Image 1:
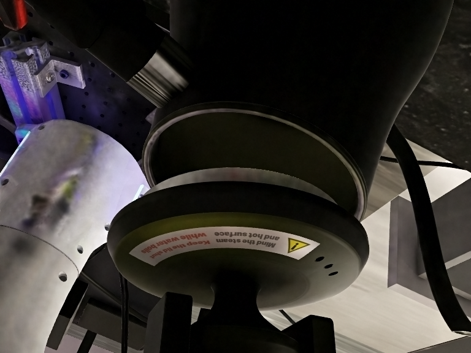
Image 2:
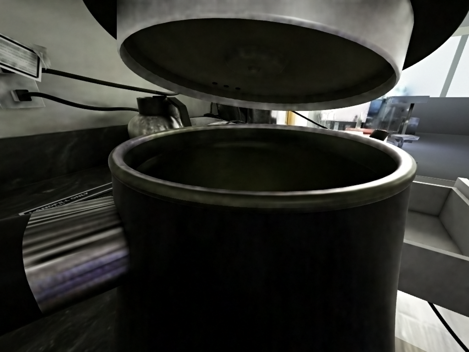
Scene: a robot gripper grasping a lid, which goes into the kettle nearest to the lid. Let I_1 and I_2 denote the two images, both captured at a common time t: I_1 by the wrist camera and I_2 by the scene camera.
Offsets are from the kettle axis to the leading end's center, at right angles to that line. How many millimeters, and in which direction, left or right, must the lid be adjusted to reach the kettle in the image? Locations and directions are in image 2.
0.8 mm, right
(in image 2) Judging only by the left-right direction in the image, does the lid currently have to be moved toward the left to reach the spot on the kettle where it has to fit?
No
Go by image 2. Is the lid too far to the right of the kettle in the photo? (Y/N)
N
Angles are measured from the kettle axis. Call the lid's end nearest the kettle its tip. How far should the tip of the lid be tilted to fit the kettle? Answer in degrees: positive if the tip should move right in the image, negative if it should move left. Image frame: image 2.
+6°
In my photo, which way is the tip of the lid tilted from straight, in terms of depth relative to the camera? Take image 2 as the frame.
Toward the camera
